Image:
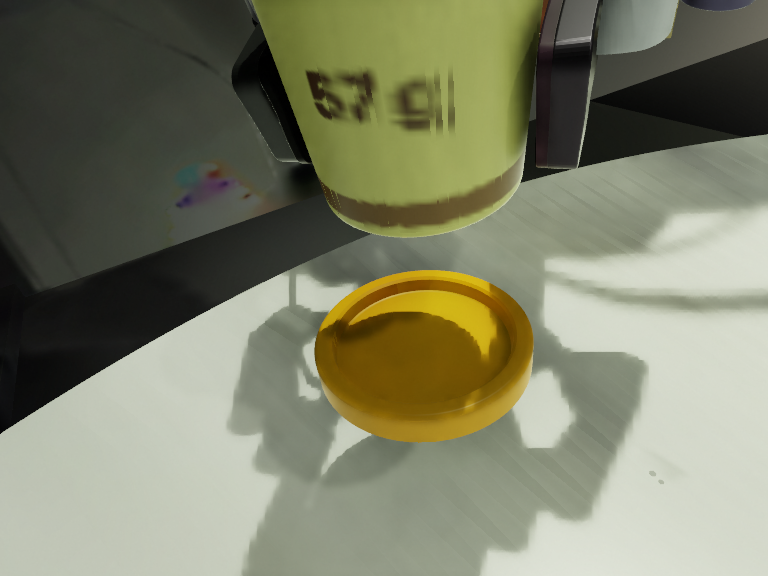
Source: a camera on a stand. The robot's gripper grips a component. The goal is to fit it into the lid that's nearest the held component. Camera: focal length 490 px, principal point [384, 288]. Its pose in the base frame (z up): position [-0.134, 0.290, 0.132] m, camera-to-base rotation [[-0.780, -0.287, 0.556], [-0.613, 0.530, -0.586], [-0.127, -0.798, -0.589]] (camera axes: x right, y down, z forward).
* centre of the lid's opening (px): [420, 331]
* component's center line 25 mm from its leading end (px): [406, 45]
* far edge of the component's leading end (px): [416, 136]
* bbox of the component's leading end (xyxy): [327, 134, 522, 242]
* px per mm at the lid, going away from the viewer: 2.9
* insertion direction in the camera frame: [0.13, 0.80, 0.59]
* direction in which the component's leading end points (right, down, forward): [0.15, 0.71, 0.68]
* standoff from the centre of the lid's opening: 35.8 mm
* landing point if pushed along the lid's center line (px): [434, 321]
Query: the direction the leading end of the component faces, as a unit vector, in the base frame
[0.06, -0.12, -0.99]
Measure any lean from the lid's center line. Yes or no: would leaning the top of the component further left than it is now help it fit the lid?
no
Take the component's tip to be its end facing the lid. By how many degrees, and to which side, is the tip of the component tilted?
1.5° to the right
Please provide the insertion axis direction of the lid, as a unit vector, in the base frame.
[0.00, 0.00, -1.00]
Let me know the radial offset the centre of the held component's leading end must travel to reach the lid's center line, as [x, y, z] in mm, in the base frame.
[0.8, 4.5, 0.0]
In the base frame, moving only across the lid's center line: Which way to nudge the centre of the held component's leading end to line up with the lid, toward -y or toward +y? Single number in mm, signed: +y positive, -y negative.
4.5
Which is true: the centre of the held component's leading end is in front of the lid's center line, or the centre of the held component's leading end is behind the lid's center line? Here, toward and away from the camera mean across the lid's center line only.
behind
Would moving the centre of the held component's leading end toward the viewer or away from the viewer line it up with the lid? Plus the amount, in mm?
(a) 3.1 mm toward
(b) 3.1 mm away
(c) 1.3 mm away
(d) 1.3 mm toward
a
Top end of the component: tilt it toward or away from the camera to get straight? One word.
away
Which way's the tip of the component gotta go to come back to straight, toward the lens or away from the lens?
Toward
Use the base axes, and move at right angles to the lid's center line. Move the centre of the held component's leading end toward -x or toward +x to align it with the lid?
+x
